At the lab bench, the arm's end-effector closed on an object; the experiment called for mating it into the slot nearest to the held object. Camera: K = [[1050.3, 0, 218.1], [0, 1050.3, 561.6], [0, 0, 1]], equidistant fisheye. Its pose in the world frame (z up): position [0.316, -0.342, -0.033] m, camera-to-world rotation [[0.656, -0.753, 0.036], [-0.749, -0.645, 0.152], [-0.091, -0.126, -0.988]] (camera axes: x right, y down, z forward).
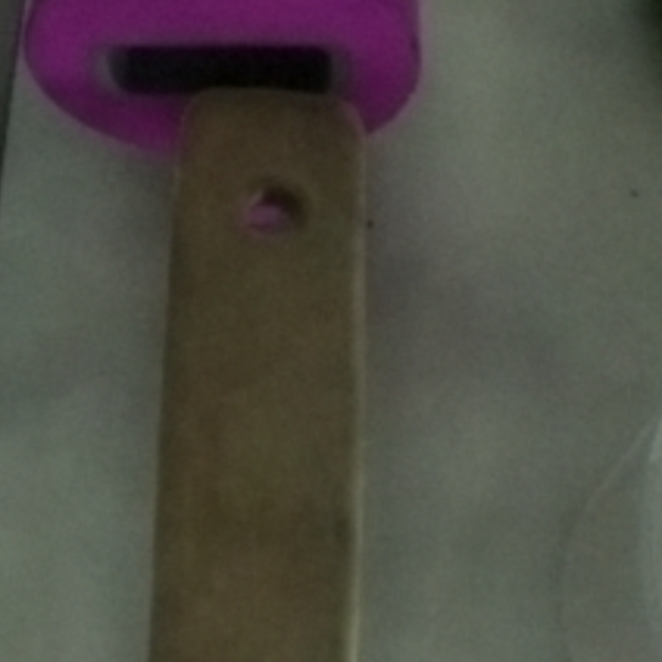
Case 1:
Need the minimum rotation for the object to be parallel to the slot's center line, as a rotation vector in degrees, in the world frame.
[0, 0, -1]
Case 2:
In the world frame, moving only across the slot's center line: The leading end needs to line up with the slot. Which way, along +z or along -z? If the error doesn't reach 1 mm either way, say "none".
+z
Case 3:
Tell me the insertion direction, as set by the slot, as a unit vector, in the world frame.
[0.80, 0.61, 0.00]
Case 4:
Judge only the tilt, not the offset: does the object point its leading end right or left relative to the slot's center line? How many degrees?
left, 1°
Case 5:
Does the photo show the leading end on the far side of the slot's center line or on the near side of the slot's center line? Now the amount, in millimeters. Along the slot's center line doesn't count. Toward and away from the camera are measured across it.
far side, 3.4 mm
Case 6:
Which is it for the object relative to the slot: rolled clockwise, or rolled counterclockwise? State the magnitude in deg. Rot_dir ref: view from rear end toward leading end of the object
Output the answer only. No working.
clockwise, 7°
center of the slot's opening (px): [220, 70]
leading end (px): [274, 96]
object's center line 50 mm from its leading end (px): [260, 429]
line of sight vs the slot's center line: 56°
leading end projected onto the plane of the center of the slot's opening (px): [274, 86]
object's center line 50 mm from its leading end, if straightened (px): [253, 430]
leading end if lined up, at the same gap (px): [219, 79]
